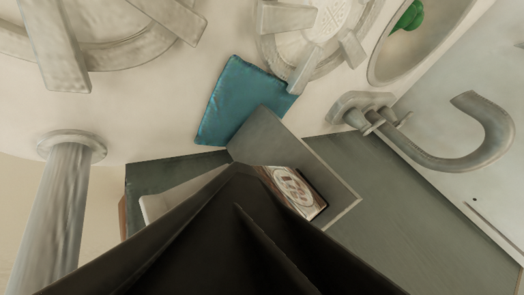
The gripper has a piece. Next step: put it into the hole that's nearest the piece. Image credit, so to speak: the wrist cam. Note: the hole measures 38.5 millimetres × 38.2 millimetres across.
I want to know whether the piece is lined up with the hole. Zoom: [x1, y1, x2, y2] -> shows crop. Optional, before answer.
[250, 150, 380, 280]
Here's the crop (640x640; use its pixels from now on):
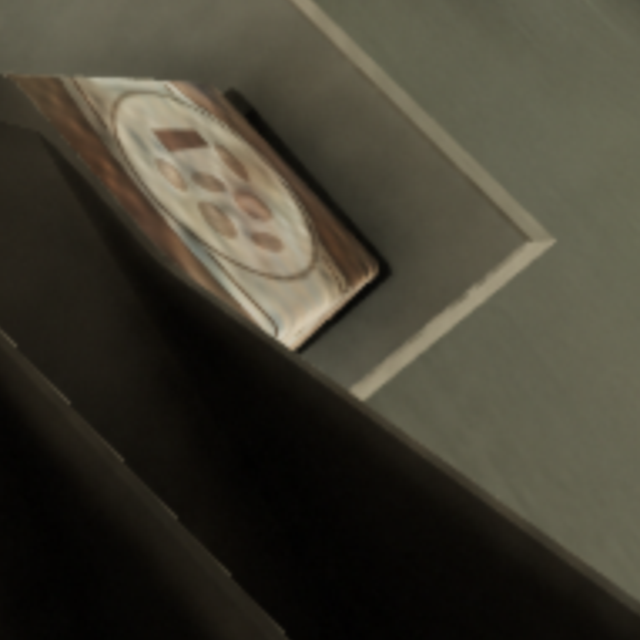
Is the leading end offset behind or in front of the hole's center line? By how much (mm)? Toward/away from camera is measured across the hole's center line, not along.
0.2 mm in front
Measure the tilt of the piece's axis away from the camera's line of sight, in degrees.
26
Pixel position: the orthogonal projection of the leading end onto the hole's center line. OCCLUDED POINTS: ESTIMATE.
[207, 249]
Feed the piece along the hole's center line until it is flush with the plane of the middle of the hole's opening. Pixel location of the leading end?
[226, 247]
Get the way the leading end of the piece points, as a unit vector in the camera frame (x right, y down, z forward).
[0.56, 0.11, 0.82]
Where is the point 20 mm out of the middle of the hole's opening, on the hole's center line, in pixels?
[166, 251]
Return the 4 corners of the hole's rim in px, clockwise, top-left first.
[233, 84], [396, 271], [216, 428], [88, 231]
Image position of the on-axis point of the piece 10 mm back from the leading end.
[181, 257]
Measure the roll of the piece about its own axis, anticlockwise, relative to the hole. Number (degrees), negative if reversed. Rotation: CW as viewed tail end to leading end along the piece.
1
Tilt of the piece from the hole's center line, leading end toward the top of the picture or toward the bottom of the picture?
up
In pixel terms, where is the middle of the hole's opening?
[225, 249]
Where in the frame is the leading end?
[208, 248]
